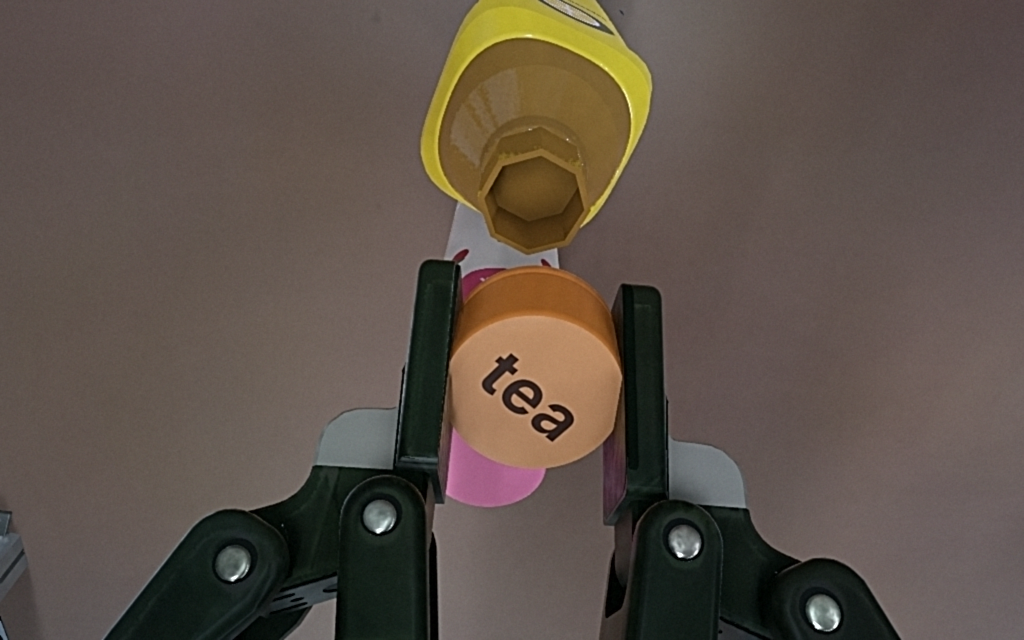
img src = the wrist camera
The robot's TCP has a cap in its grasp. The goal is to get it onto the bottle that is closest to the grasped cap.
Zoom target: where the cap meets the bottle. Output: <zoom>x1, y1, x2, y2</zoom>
<zoom>280, 20, 720, 460</zoom>
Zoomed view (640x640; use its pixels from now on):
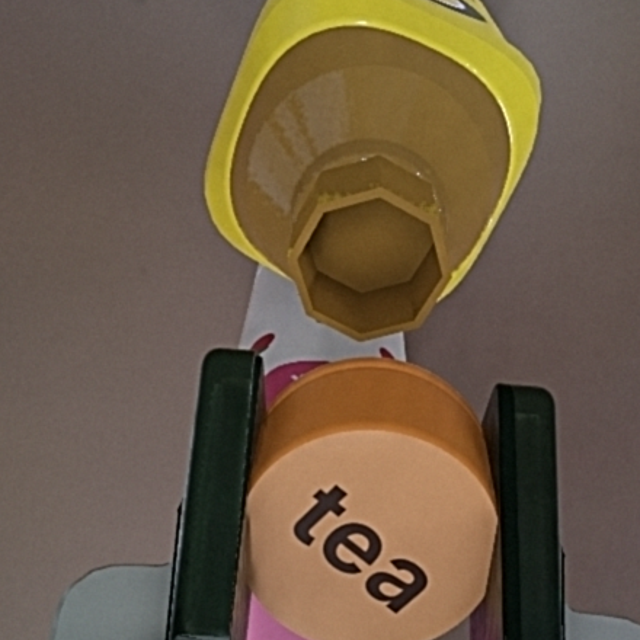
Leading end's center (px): (369, 462)
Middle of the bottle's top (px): (369, 268)
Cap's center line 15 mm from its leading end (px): (368, 521)
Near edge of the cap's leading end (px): (368, 352)
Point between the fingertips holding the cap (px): (373, 413)
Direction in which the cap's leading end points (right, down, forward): [0.04, -0.45, 0.89]
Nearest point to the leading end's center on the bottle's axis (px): (371, 376)
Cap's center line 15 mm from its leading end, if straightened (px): (369, 531)
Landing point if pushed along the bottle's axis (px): (368, 342)
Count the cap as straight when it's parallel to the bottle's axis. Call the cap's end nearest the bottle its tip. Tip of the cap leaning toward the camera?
No
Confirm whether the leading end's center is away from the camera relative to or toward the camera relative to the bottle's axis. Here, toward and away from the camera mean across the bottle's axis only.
Away
